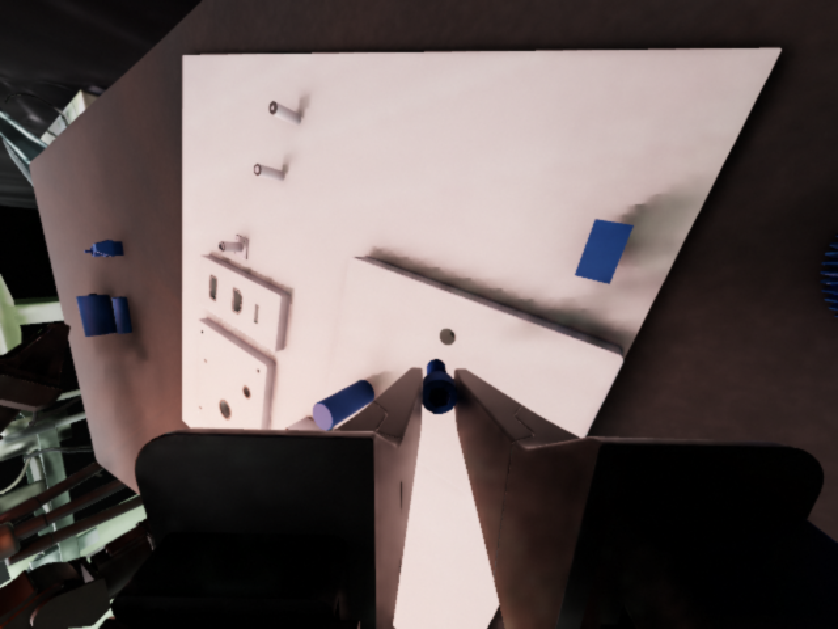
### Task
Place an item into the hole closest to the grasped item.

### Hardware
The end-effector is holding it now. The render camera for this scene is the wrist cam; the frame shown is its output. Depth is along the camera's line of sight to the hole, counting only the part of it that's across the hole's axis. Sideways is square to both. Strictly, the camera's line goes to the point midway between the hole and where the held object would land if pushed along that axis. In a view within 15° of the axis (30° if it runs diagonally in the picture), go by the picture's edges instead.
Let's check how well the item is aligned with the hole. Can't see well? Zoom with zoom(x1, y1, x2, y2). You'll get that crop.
zoom(360, 290, 530, 460)
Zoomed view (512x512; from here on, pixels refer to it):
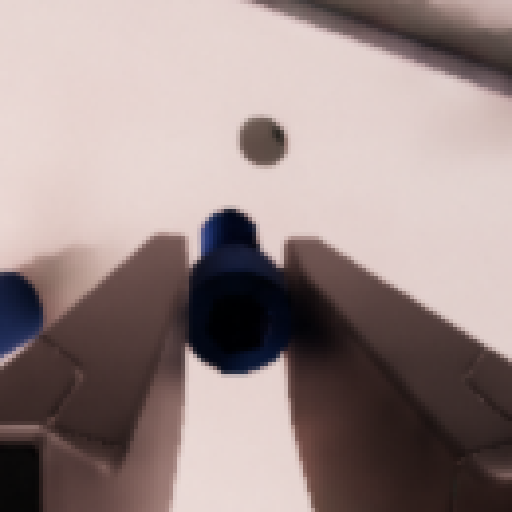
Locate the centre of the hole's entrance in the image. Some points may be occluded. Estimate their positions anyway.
(262, 141)
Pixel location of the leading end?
(228, 234)
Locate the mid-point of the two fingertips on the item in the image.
(226, 278)
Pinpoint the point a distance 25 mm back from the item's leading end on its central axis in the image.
(236, 310)
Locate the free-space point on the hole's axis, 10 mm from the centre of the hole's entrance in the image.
(237, 154)
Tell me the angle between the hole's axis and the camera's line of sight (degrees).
27°
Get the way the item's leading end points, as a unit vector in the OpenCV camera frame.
[0.02, -0.18, 0.98]
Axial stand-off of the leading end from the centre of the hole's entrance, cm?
3.2 cm
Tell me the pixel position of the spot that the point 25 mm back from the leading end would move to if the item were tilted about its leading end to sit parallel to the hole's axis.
(135, 299)
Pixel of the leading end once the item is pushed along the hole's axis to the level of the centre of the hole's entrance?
(309, 177)
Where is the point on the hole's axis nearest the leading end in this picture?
(174, 189)
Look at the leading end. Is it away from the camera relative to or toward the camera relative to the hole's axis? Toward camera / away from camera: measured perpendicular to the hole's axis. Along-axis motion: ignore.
toward
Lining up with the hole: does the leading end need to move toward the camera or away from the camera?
away
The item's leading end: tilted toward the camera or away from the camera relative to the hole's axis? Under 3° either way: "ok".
away
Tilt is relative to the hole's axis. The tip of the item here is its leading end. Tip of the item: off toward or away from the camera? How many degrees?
Away, 23°
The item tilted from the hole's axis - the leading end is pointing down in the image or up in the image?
up
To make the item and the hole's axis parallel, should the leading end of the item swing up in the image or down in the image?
down
